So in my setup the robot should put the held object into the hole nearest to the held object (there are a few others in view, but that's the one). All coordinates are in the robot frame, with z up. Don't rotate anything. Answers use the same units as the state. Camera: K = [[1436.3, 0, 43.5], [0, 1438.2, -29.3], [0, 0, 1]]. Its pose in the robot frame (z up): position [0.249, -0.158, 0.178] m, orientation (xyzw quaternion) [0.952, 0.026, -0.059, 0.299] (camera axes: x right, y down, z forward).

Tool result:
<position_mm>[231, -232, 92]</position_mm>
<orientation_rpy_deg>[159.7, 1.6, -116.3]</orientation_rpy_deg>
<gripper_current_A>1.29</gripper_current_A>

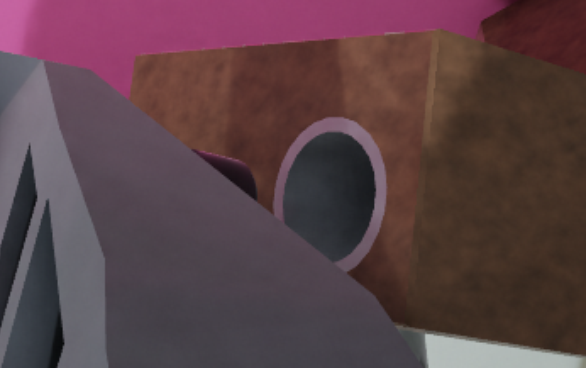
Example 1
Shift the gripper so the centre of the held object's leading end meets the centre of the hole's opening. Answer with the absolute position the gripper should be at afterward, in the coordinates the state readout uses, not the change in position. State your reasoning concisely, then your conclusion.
Now at [231, -232, 92]
Move by [8, -3, -5]
x: 231 + 8 = 239
y: -232 - 3 = -235
z: 92 - 5 = 87
Final answer: [239, -235, 87]
